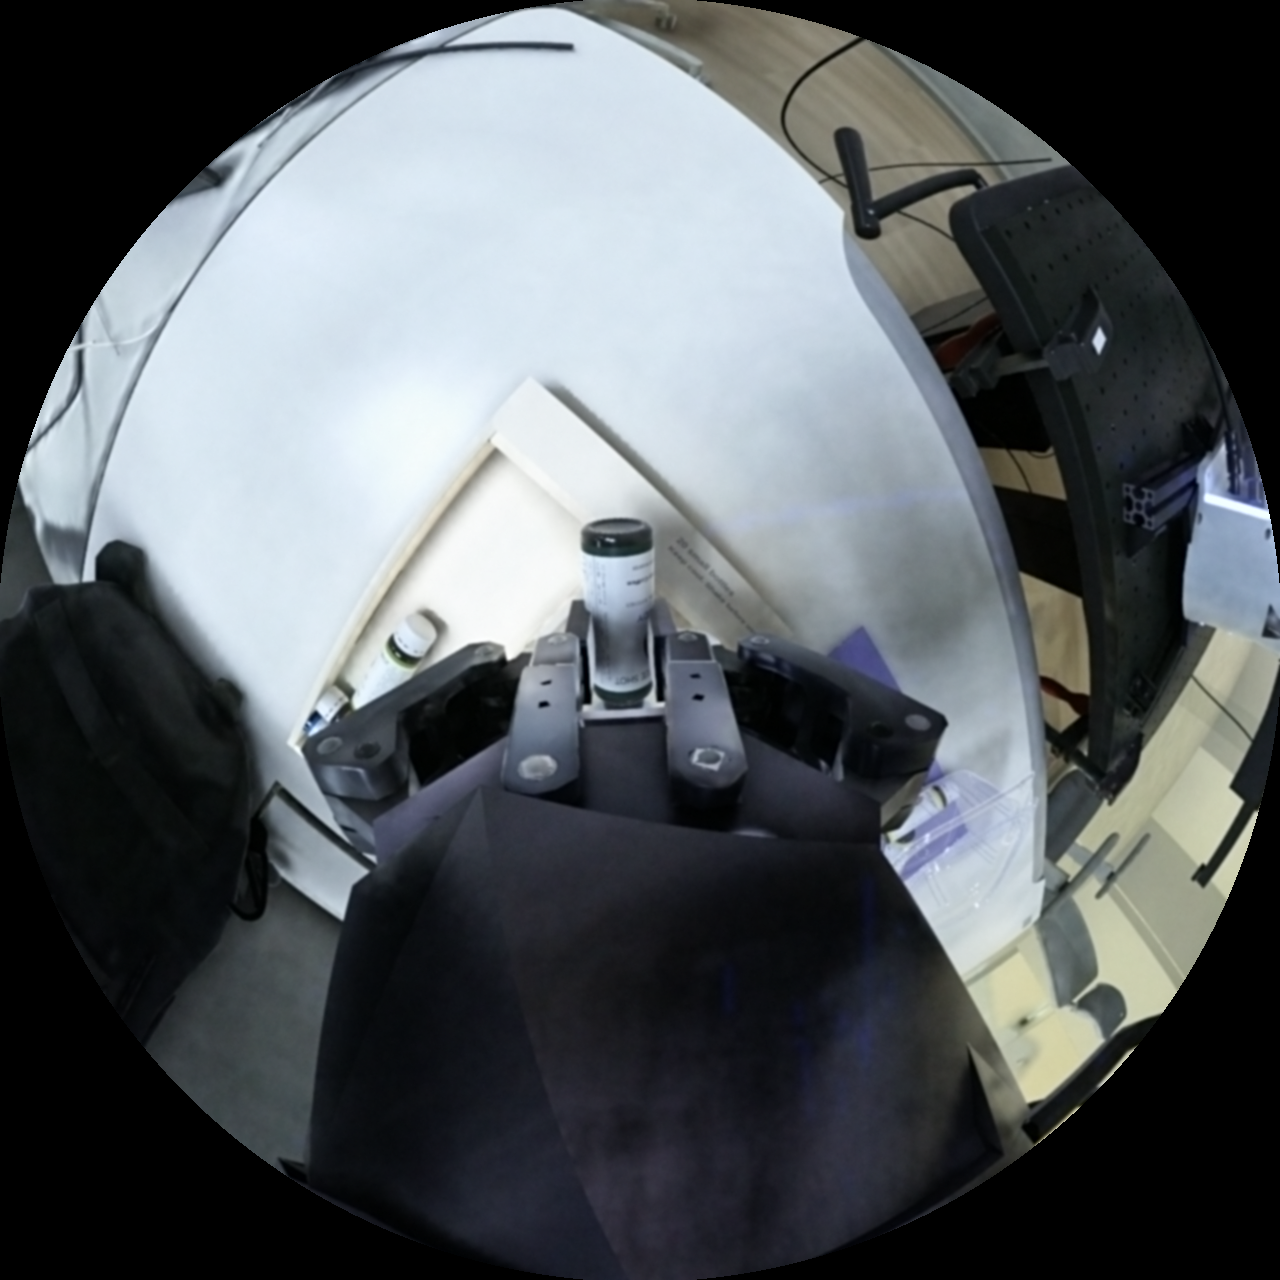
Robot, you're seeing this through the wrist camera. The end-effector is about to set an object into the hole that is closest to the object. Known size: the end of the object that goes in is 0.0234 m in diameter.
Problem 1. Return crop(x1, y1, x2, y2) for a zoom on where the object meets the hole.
crop(410, 490, 770, 850)
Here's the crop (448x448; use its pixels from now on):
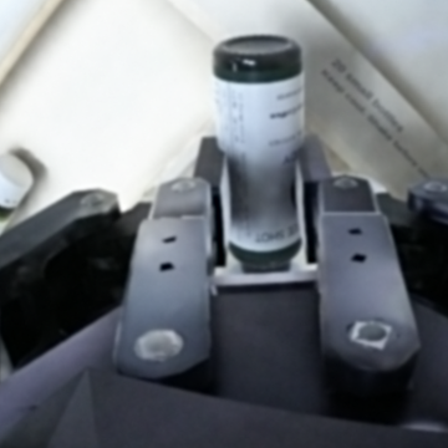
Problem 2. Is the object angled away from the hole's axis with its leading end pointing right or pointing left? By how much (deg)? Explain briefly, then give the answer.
Leading end at (266, 264)
50 mm back along its center line: (259, 115)
If it were straight, that would be at (260, 108)
The difference has a component of 1.3 px left
At about 3.65 px/mm, that's 1.3 / 3.65 = 0.4 mm
Its rear end leans asin(0.4 / 50) = 0° that way
Final answer: 0 degrees
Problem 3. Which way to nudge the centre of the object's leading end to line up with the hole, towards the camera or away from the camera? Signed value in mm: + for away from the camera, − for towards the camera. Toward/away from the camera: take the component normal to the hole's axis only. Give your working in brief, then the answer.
Leading end at (266, 264), hole at (265, 274)
Gap along the axis ≈ 4.6 mm
Pushed straight in, it lands at (266, 277)
Its miss has a component of 2.5 px towards the camera
Scale that way ≈ 1.64 px/mm
Offset = 2.5 / 1.64 = 1.5 mm
Final answer: 1.5
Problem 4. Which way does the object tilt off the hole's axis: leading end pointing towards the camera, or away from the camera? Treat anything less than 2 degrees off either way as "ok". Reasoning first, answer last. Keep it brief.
If it were straight, the object would be seen about 59° from end-on
It's seen about 52° from end-on
Its rear end leans 59 - 52 = 7° towards the camera, so its leading end points away from the camera
Final answer: away
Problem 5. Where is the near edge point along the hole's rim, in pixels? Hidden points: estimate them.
(266, 295)
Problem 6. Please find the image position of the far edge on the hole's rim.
(264, 256)
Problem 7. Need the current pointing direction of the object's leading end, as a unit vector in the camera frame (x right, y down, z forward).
[0.02, 0.87, 0.49]
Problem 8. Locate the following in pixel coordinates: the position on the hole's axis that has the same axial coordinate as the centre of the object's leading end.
(265, 262)
